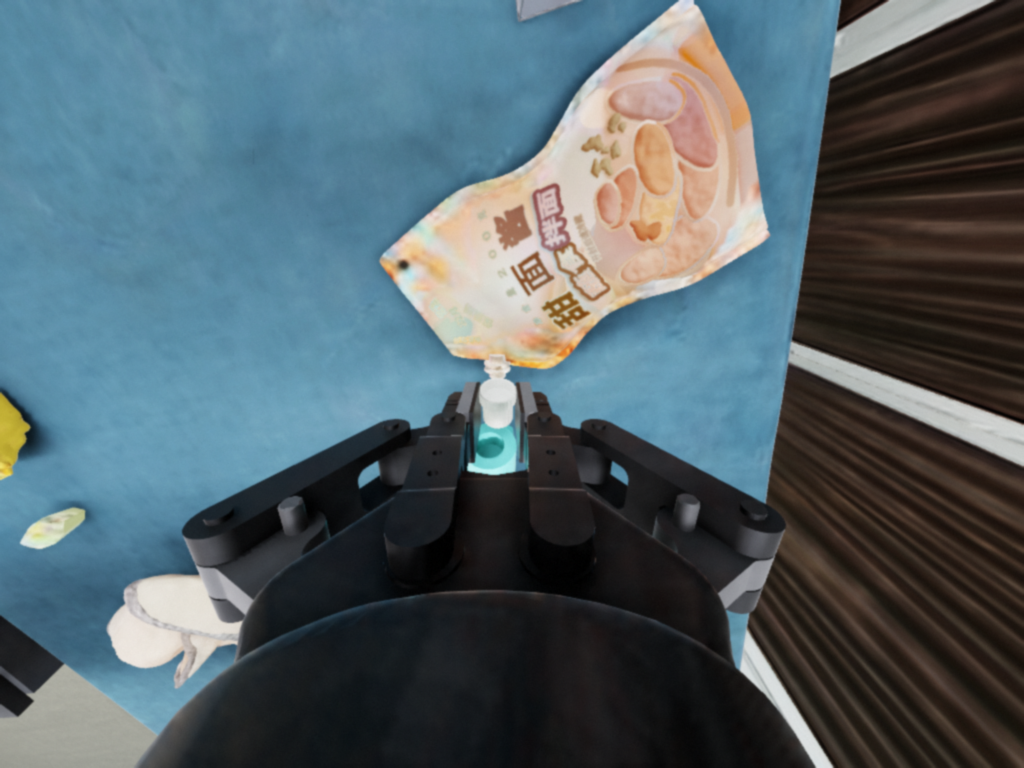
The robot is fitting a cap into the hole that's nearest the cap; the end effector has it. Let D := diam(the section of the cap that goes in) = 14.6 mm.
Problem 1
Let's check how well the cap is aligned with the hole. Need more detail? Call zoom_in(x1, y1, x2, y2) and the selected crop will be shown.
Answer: zoom_in(440, 390, 550, 500)
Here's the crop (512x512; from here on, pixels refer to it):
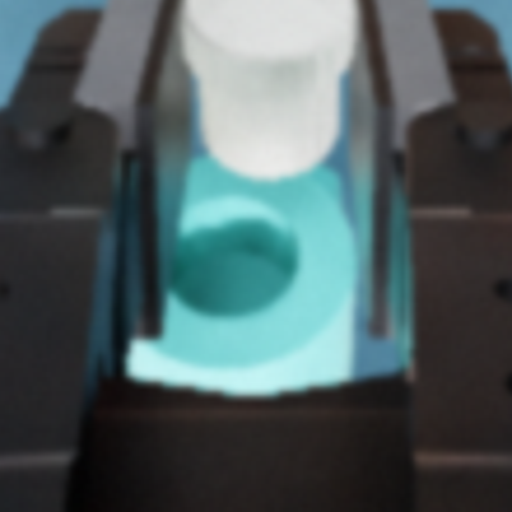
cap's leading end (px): [270, 128]
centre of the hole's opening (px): [229, 256]
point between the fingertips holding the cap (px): [269, 77]
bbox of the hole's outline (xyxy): [158, 197, 300, 318]
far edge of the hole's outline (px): [228, 197]
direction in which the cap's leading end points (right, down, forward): [-0.02, 0.74, 0.67]
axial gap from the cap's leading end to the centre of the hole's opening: 11.5 mm
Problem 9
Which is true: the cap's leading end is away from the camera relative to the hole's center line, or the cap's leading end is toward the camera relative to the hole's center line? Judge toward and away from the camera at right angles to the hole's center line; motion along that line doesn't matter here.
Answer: away
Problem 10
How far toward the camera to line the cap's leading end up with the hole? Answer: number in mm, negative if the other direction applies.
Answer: 8.3
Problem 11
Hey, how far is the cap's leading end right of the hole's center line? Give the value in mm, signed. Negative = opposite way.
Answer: 4.9
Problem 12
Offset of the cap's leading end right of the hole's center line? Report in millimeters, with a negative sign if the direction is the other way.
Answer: 4.9
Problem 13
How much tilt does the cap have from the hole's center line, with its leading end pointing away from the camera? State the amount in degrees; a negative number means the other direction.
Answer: -5
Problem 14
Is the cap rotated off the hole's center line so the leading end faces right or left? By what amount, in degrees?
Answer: 0 degrees
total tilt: 5 degrees
